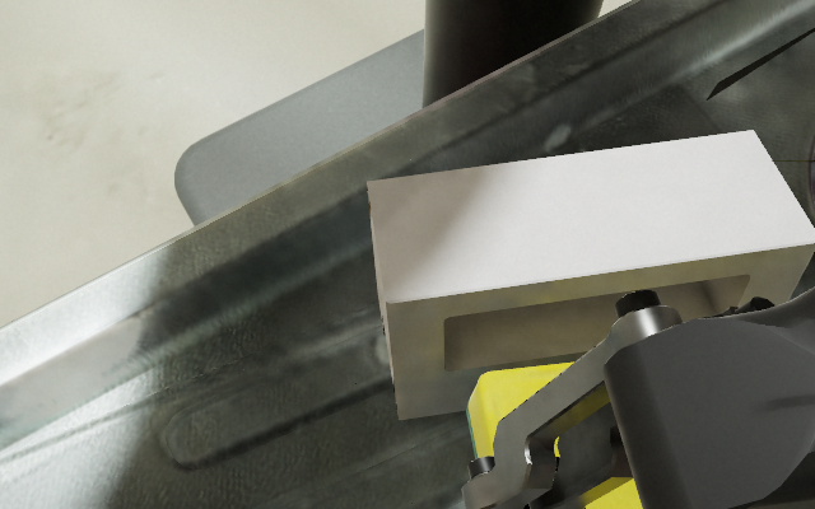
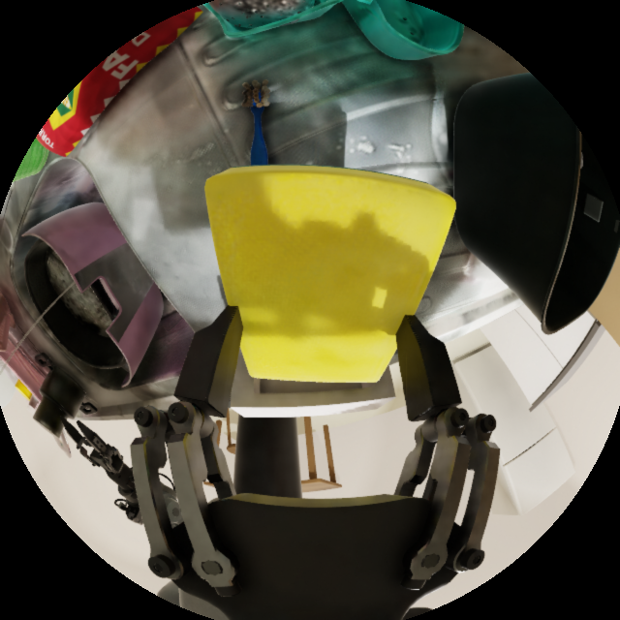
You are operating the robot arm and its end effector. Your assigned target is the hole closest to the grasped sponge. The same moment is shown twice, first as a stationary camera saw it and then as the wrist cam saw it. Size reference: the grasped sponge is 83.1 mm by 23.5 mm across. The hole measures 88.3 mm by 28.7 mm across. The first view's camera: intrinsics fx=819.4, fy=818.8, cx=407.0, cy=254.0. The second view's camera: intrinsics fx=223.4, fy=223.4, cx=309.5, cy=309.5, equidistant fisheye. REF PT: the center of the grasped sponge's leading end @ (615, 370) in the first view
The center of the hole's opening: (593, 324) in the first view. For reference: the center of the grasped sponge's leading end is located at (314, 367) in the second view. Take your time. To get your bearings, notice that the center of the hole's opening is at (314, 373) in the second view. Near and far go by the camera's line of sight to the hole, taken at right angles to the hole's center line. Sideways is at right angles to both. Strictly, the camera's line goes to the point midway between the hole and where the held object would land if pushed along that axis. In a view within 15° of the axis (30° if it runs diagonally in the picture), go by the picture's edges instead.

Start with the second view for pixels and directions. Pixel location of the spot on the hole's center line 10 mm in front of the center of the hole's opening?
(315, 368)
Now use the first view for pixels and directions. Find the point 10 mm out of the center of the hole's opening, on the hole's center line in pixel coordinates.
(603, 353)
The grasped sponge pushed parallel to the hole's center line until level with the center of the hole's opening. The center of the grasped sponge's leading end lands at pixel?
(597, 320)
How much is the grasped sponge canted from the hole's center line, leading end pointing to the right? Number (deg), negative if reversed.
+3
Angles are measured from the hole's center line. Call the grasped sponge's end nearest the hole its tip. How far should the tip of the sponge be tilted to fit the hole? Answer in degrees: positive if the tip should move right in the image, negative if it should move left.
-3°
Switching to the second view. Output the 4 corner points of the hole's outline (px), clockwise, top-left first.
(254, 356), (368, 352), (375, 386), (253, 393)
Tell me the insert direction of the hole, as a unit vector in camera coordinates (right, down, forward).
[-0.06, 0.58, 0.81]
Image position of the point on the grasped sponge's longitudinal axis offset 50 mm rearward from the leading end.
(321, 312)
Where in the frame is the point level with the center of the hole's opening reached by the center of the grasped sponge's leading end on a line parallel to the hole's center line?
(313, 375)
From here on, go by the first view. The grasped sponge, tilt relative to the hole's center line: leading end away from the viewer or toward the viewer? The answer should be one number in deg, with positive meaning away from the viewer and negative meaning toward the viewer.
-10
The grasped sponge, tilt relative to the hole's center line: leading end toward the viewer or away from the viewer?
toward
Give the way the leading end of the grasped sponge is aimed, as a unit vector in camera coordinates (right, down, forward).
[-0.15, -0.86, 0.48]
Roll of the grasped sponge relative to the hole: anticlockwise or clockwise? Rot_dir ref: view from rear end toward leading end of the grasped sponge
clockwise
